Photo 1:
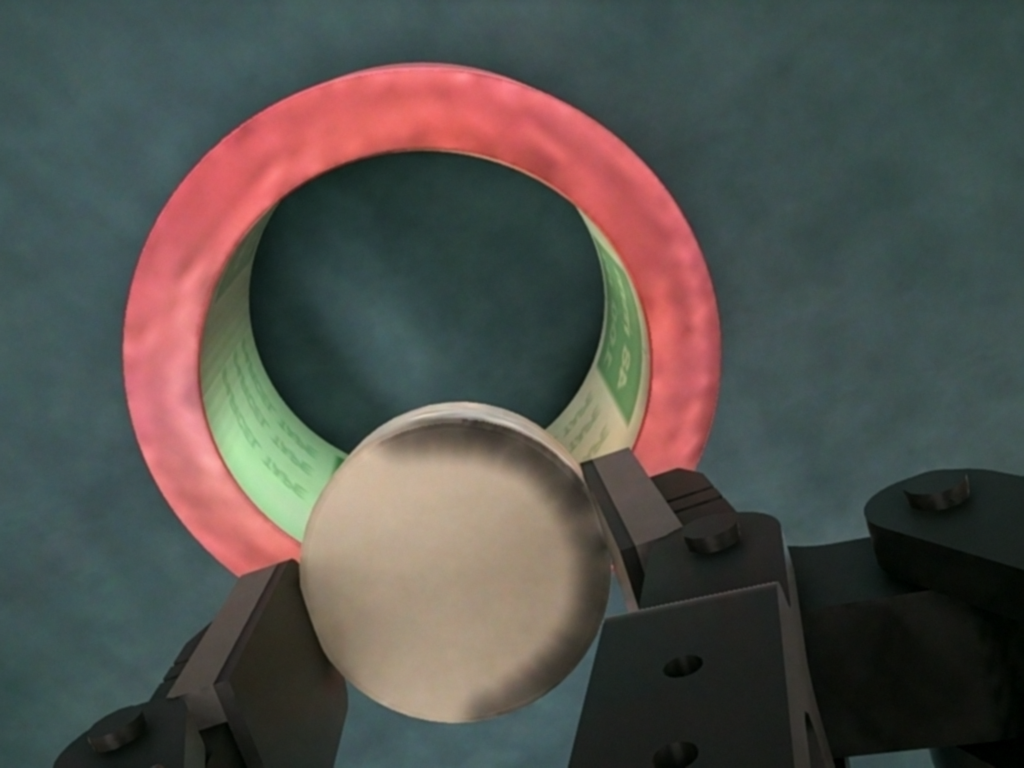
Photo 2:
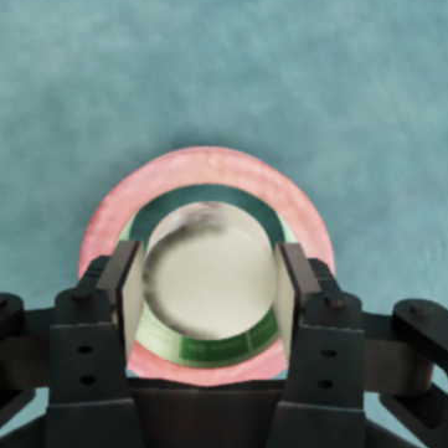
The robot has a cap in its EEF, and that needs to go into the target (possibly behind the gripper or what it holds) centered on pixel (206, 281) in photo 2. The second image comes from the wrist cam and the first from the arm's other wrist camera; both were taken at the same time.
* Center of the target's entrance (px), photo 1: (428, 379)
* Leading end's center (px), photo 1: (460, 538)
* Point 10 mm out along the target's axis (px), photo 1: (428, 399)
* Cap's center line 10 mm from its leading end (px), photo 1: (458, 557)
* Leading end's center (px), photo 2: (209, 258)
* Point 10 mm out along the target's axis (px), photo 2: (206, 288)
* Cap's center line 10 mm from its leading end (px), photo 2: (209, 273)
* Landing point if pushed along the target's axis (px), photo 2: (208, 240)
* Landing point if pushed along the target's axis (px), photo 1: (456, 464)
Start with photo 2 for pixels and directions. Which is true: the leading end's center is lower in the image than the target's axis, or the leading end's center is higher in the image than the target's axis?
Higher
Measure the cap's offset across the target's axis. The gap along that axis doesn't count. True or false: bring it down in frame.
True
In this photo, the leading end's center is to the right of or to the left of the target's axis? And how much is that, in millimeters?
0.8 mm right
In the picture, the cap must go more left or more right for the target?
More left
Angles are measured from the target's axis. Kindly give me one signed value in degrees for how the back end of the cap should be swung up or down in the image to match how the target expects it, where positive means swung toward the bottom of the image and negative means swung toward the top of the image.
-13.0°
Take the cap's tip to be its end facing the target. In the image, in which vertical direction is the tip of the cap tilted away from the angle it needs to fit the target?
Up
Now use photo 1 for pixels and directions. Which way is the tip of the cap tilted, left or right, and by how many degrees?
Right, 3.4 degrees
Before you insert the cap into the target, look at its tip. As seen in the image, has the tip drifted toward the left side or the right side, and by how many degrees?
The right side, 3.4 degrees
